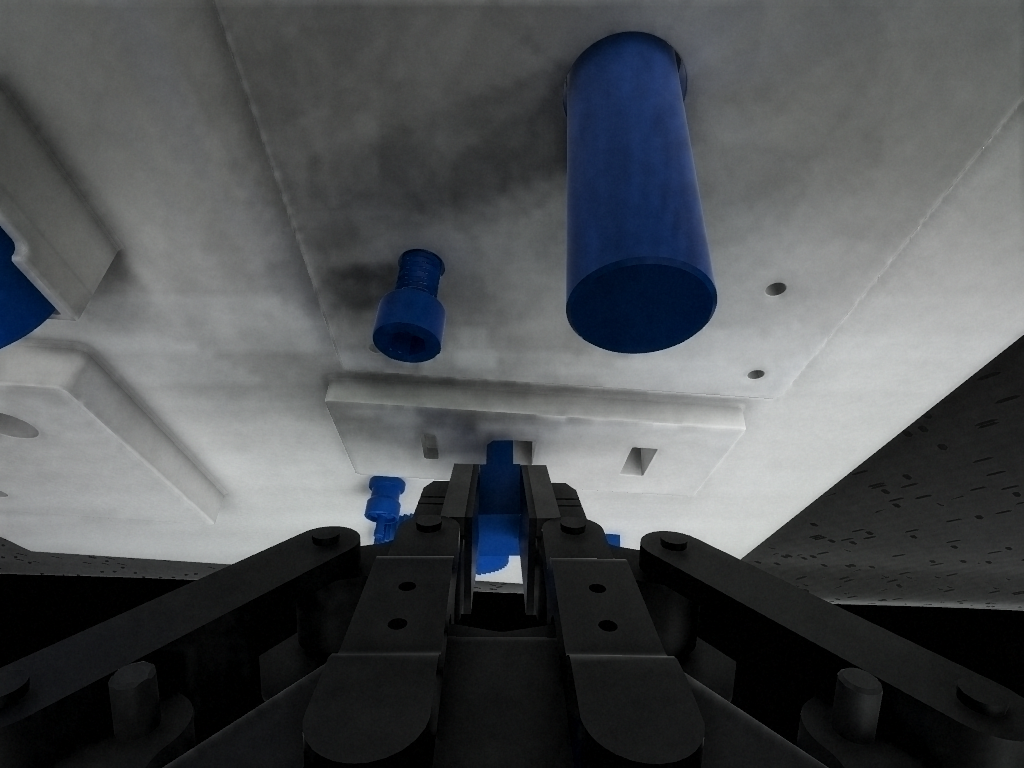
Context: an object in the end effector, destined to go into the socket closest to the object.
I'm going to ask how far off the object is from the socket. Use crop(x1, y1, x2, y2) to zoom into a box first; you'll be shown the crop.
crop(380, 430, 560, 610)
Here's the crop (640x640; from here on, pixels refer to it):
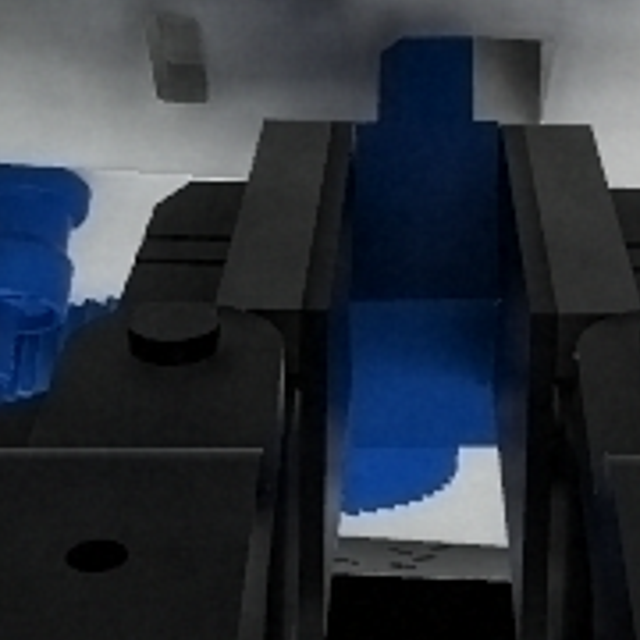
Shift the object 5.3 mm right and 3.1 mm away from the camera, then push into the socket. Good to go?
Not yet. Swing the object's tail end 3° left and 13° away from the camera, pivoting on its leading end. Then make that move, and guide it straight in.
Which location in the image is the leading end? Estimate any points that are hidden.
[427, 99]
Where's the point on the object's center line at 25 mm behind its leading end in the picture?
[425, 357]
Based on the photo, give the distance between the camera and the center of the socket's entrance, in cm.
18.5 cm
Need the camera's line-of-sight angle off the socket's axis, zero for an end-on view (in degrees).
64°
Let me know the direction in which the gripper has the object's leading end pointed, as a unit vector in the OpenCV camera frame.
[-0.01, -0.70, 0.71]
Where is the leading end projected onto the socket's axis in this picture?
[488, 119]
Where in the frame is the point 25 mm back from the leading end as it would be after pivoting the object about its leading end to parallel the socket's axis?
[406, 388]
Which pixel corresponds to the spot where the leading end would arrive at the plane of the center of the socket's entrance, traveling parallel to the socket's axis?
[429, 68]
